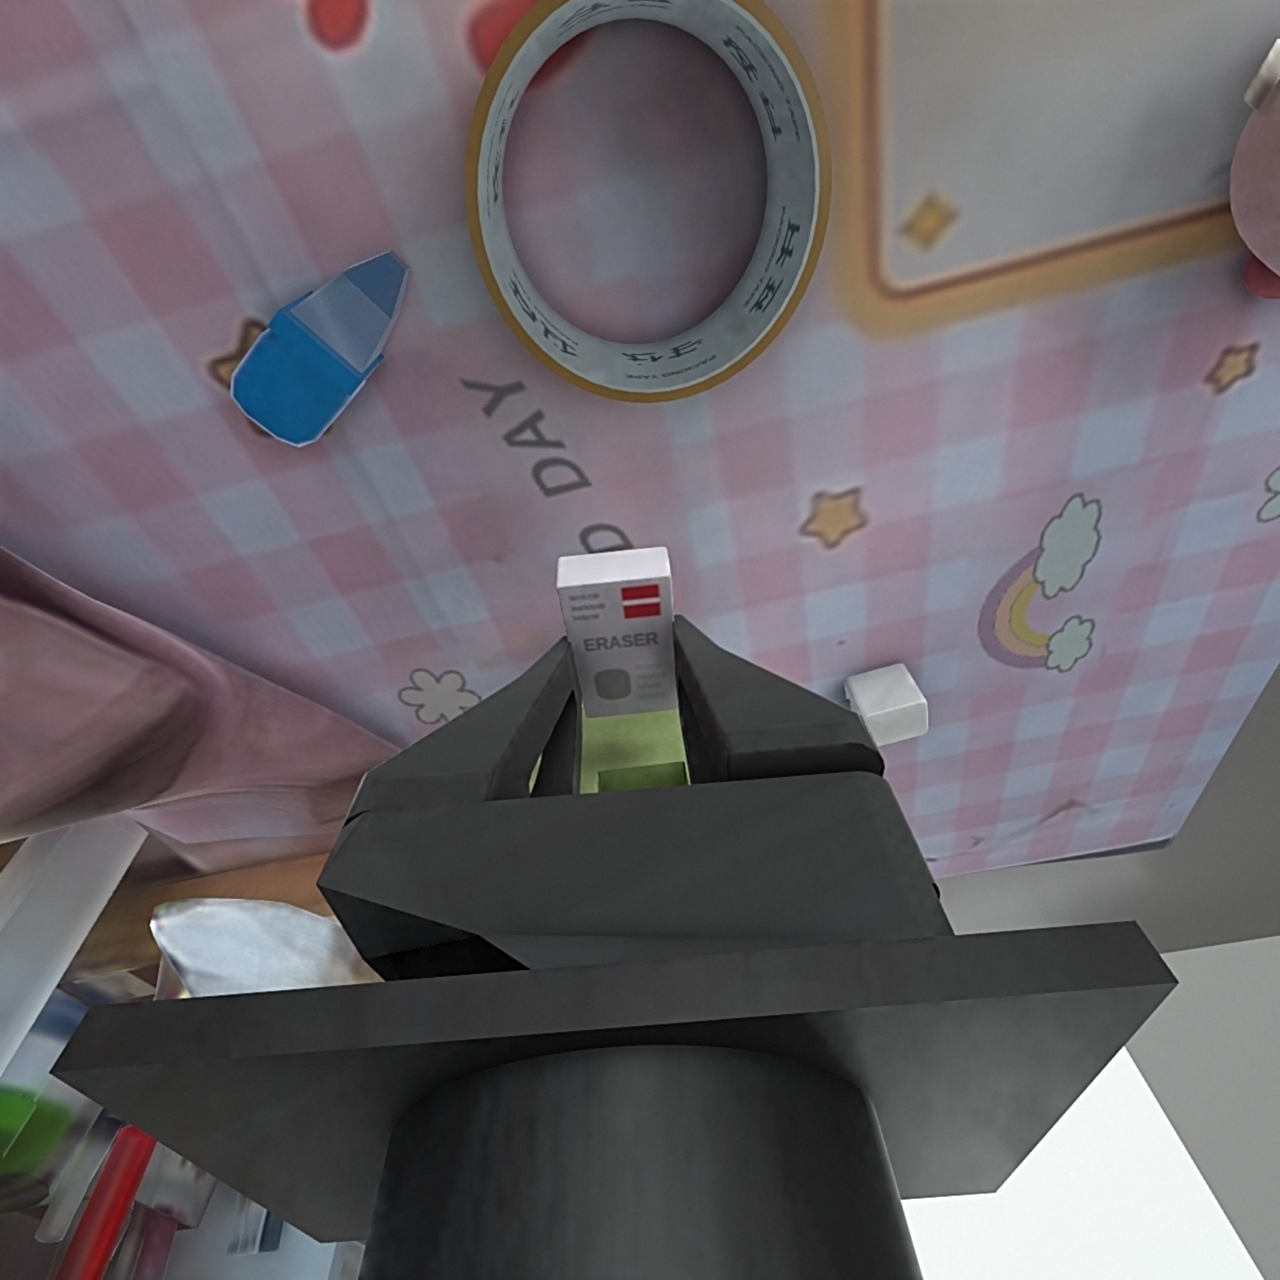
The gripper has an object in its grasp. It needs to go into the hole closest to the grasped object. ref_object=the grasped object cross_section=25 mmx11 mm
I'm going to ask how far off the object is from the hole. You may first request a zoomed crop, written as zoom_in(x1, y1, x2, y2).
zoom_in(440, 510, 910, 980)
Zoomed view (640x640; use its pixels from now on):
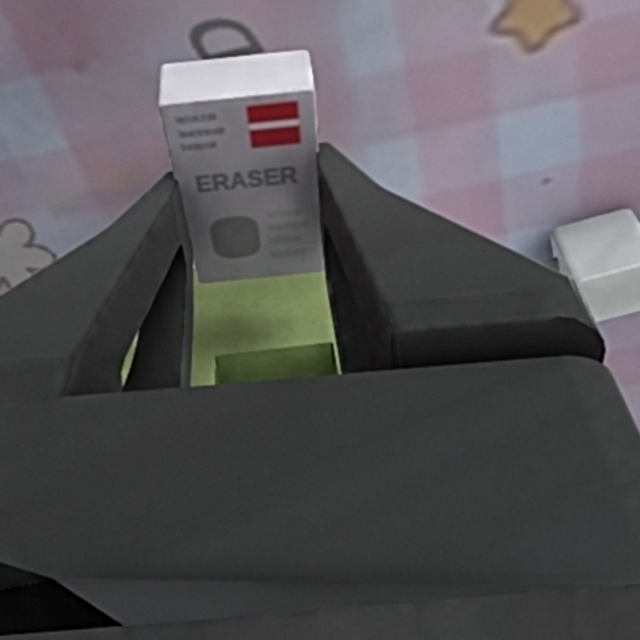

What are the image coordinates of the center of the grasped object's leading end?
[260, 257]

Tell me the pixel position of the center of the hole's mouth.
[275, 371]

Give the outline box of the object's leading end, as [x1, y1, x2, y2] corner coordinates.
[198, 231, 325, 285]

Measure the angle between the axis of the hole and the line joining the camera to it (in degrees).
38°

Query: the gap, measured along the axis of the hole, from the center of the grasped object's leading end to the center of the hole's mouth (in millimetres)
31.9 mm

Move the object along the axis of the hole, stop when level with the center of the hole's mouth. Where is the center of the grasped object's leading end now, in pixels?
[274, 359]

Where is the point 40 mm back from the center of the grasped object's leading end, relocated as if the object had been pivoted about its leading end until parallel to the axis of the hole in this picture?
[236, 90]

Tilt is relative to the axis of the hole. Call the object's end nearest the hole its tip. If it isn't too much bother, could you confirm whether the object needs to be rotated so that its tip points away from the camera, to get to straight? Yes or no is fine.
No

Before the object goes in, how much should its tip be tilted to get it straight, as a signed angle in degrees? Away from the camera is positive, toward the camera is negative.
-6°

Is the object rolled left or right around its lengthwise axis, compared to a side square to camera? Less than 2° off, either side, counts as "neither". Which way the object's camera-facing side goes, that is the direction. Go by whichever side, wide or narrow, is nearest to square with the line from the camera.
Left

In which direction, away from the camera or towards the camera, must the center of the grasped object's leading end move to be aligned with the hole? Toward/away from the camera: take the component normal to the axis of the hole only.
Towards

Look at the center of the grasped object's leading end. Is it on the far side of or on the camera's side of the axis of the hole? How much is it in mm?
Far side, 3.4 mm

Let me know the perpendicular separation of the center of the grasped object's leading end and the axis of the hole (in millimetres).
3.4 mm
